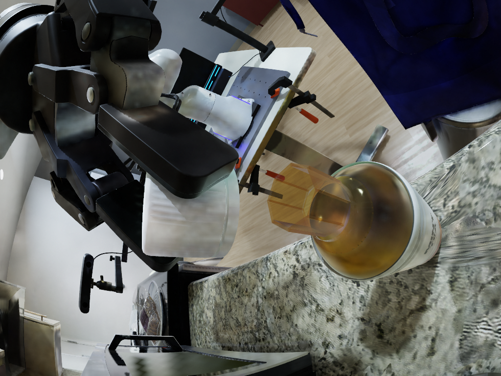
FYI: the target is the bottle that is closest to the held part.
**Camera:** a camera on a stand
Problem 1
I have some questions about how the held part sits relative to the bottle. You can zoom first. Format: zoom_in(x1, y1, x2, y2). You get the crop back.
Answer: zoom_in(80, 60, 350, 330)
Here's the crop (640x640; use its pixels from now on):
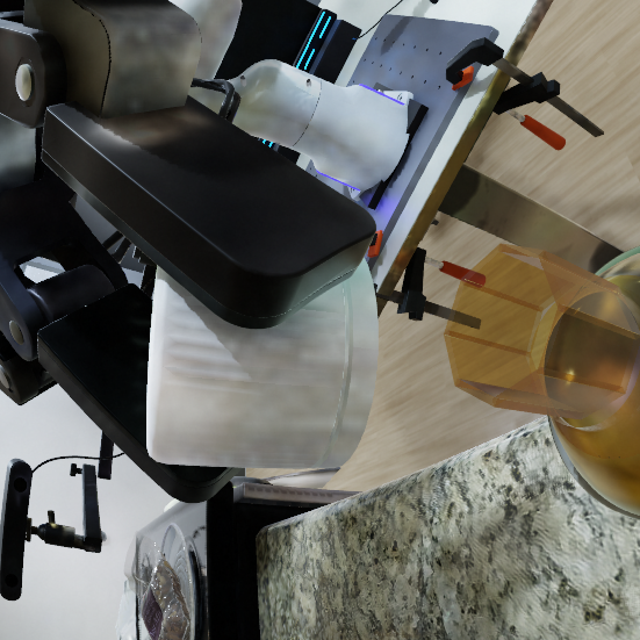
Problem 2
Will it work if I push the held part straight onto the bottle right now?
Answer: Not yet. Tilt the held part's tail end 9° up in the image and 5° towards the camera, pivoting on its leading end. Shift the held part 1.1 cm up in the image and 0.5 cm towards the camera. Then guide it straight on.
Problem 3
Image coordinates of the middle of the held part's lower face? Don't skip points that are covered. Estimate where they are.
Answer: (331, 354)
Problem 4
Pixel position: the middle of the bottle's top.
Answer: (498, 321)
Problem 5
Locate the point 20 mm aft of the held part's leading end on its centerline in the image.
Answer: (186, 343)
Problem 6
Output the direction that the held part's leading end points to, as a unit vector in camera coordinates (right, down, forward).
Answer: [0.88, 0.10, 0.46]
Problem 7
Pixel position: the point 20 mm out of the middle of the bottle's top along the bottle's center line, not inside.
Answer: (393, 289)
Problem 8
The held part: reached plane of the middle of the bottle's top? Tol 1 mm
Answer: No
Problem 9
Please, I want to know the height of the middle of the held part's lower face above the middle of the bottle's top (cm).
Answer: 2.4 cm
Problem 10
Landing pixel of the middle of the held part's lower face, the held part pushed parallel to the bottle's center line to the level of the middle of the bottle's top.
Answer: (461, 381)
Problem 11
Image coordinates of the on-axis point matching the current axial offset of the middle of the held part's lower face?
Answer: (367, 281)
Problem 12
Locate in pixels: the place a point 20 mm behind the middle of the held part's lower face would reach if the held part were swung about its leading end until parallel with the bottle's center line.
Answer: (192, 322)
